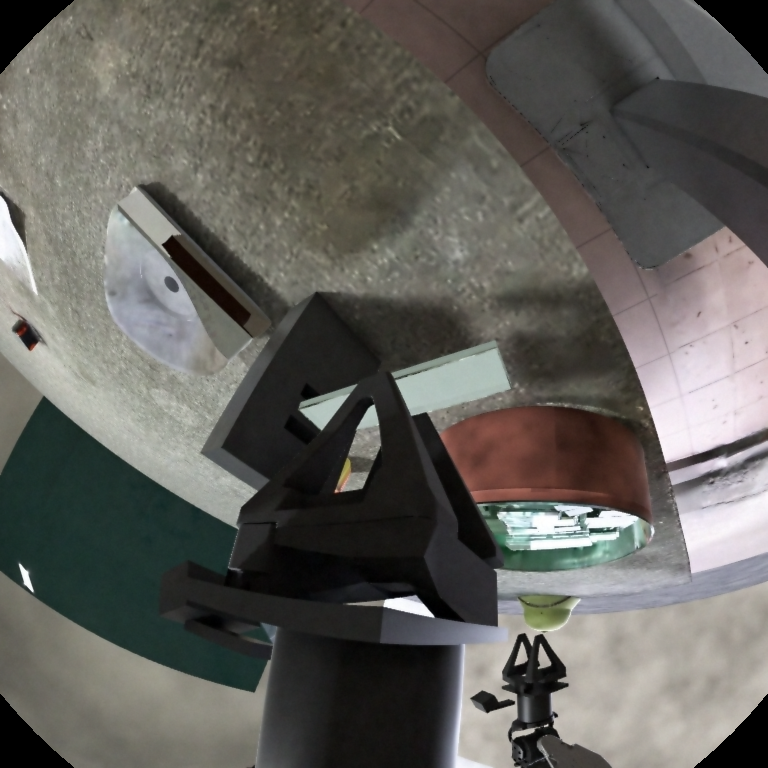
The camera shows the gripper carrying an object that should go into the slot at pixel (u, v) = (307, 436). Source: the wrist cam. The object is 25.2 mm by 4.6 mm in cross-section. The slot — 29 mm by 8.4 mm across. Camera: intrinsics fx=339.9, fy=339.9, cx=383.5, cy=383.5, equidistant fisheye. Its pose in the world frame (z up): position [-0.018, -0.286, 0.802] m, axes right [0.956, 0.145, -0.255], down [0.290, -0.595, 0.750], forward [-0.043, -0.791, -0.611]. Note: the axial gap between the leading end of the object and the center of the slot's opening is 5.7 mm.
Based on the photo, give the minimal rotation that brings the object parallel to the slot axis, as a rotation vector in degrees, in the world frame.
[7, -7, 9]

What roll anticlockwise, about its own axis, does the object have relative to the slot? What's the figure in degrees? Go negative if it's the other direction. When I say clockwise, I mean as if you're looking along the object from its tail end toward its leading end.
2

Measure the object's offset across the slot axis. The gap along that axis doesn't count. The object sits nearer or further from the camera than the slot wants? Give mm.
Further, 2.5 mm.

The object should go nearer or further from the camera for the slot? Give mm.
Nearer, 2.5 mm.

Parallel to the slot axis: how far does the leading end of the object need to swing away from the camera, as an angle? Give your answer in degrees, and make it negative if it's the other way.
13

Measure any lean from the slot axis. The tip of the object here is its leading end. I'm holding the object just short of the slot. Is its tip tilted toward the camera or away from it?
Toward the camera.

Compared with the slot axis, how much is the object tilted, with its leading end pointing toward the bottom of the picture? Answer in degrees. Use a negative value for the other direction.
1

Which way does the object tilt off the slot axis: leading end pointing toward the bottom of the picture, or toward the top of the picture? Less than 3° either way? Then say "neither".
neither

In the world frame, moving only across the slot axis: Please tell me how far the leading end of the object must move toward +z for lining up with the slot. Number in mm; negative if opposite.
6.9

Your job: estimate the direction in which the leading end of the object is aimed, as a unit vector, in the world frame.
[-0.77, -0.61, 0.17]
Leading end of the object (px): (314, 420)
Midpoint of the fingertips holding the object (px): (394, 394)
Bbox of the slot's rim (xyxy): [283, 413, 329, 457]
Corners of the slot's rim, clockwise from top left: (290, 413), (329, 444), (324, 457), (283, 427)
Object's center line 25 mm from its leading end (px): (355, 409)
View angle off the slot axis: 38°
